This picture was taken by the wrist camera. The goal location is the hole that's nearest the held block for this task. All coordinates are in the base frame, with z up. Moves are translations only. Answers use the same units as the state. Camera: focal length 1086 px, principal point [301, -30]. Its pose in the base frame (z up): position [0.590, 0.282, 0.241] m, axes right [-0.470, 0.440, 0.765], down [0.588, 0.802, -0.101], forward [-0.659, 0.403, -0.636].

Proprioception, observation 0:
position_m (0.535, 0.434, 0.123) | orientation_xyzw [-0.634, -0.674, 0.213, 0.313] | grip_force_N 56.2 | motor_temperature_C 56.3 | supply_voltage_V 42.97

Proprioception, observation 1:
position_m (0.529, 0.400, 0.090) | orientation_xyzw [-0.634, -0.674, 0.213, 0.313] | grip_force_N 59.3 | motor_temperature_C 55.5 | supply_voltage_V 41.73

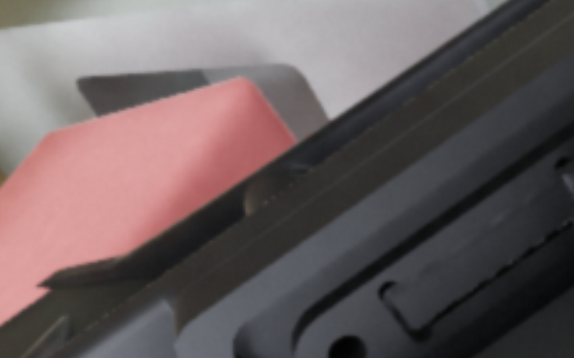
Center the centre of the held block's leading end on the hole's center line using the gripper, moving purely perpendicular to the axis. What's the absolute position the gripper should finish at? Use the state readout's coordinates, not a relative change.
(0.529, 0.401, 0.089)
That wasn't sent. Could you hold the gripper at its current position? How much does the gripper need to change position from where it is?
(0.000, 0.000, 0.000)
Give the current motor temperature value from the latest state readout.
55.5 C
